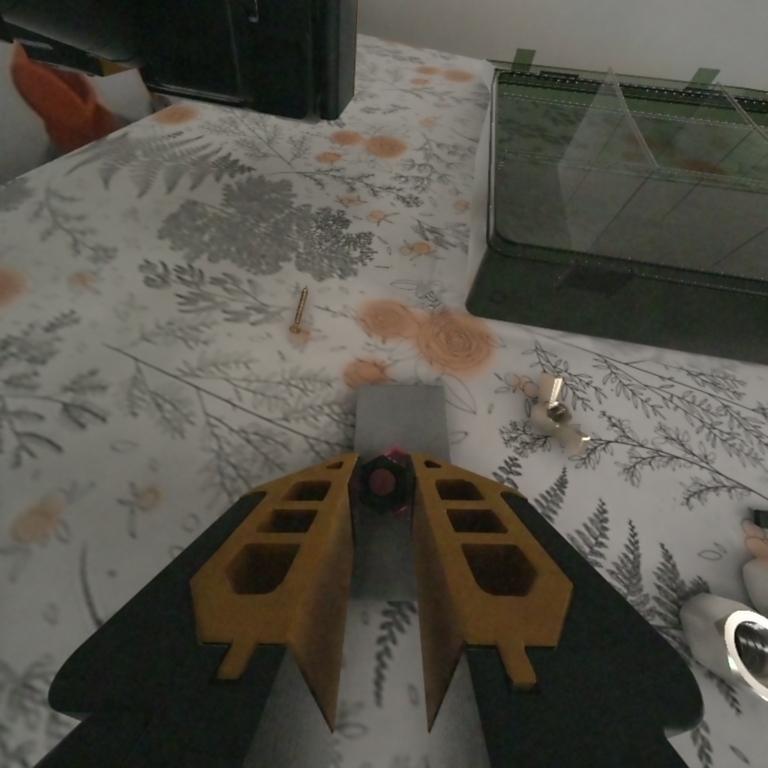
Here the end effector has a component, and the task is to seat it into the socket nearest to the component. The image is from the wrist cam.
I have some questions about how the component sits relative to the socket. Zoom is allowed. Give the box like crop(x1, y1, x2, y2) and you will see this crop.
crop(320, 420, 450, 550)
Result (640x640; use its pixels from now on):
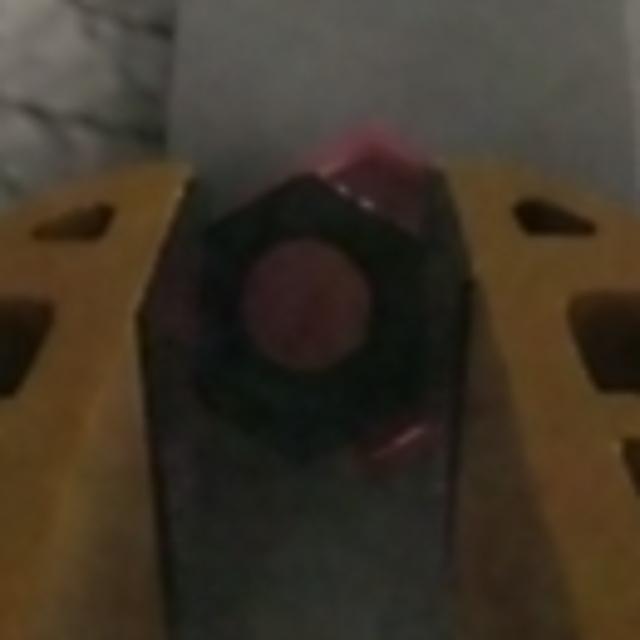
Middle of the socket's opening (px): (373,292)
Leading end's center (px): (307,300)
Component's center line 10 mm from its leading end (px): (304,315)
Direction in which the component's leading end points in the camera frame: [0.01, 0.26, 0.96]

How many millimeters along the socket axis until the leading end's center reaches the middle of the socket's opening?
Unclear when looking along the axis: about 0 to 11 mm. A side view would settle it.
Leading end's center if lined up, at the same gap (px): (377,287)
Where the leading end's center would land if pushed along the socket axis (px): (306,304)

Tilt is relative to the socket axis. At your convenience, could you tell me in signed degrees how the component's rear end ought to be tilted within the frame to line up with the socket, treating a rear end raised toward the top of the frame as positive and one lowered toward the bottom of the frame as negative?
+10°

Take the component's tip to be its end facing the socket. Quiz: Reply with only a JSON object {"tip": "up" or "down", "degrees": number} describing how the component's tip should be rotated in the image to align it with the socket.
{"tip": "down", "degrees": 10}

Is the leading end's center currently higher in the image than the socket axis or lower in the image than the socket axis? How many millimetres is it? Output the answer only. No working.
1.0 mm lower

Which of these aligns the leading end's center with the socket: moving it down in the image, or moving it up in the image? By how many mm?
1.0 mm up
